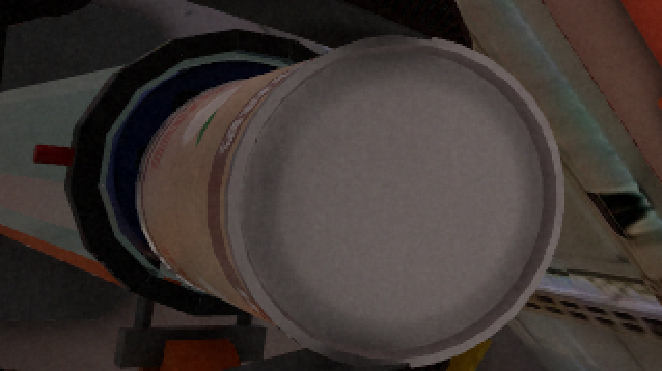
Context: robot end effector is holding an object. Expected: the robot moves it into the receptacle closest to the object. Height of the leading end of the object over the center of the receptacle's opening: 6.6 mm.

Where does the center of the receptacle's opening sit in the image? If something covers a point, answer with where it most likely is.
(246, 172)
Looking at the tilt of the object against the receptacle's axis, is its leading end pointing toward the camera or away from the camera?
Away
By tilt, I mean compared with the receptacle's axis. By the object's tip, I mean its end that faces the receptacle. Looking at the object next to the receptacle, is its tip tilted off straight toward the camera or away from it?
Its tip is tilted off away from the camera.
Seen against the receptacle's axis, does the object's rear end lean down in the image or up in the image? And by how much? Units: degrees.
Up, 1 degree
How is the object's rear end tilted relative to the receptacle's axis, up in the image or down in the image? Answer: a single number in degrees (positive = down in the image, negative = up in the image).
-1
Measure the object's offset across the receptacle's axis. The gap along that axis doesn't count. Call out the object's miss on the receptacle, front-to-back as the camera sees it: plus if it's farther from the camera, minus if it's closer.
+4 mm
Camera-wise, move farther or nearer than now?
Nearer
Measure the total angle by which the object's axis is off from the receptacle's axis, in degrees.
6 degrees
